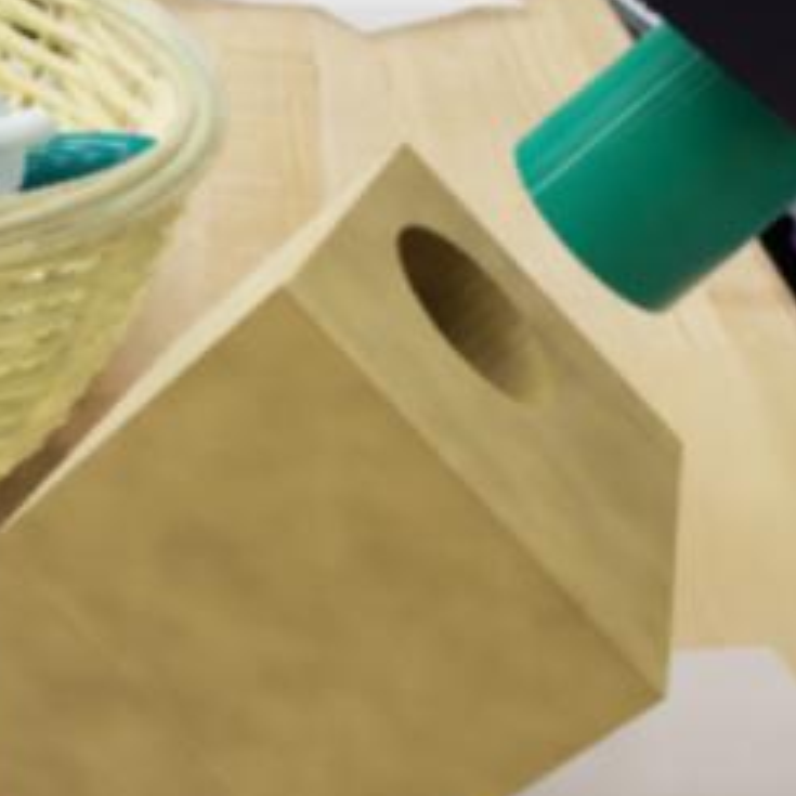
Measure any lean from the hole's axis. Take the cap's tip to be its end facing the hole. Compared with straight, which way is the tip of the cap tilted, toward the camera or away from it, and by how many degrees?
Away from the camera, 4°
